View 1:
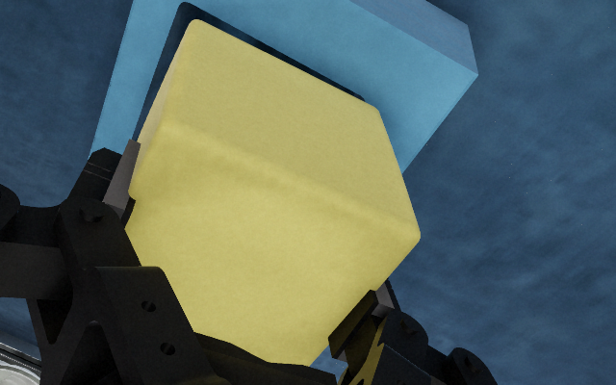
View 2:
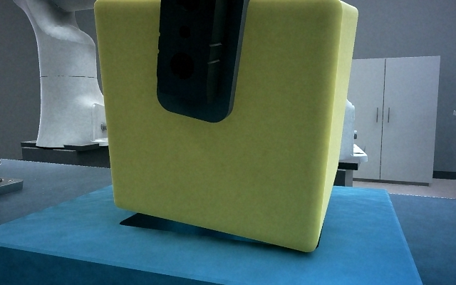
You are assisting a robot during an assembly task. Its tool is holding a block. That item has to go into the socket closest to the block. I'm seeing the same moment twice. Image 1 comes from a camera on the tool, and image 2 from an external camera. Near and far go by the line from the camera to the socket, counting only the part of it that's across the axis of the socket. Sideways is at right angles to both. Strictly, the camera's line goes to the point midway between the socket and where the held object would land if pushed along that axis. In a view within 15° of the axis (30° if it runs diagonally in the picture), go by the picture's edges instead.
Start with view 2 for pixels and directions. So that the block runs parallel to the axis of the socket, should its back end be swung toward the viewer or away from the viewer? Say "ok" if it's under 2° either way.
Away
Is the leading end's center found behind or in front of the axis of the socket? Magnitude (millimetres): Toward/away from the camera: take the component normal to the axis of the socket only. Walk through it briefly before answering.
View 2: leading end at [239, 186], socket at [239, 205]
View 1: leading end at [246, 144], socket at [238, 128]
Let g be the gap along the axis, d the offset away from view 2's camera, and s the offset to the right in view 2
s ≈ 0.3 mm
In view 2 it looks 7.8 mm out along the axis: 0.96 g + 0.29 d = 7.8
In view 1 it looks 5.4 mm across the axis (right is positive): -0.94 d - 0.34 s = 5.4
Solving: g = 9.9 mm, d = -5.9 mm
=> In front, 5.9 mm
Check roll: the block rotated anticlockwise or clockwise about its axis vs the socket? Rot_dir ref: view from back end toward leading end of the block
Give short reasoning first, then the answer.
Across its leading end, its midline runs from [164, 172] to [328, 202]
Matched to the socket, that would run from [163, 173] to [328, 200]
So it's rolled about 2° clockwise
=> Clockwise
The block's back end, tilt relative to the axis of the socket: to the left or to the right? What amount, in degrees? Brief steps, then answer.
Leading end at [239, 186]
50 mm back along its center line: [243, 60]
If it were straight, that would be at [239, 60]
The difference has a component of 3.5 px to the right
At about 2.67 px/mm, that's 3.5 / 2.67 = 1.3 mm
Its back end leans asin(1.3 / 50) = 1° that way, so its leading end points to the left
=> Right, 1°
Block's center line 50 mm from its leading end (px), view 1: [239, 233]
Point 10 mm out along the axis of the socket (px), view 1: [231, 141]
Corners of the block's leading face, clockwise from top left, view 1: [192, 13], [379, 107], [287, 241], [122, 178]
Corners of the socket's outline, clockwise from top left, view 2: [115, 224], [196, 181], [330, 191], [317, 250]
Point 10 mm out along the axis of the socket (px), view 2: [239, 182]
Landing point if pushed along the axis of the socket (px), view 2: [239, 210]
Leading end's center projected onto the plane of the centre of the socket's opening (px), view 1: [253, 131]
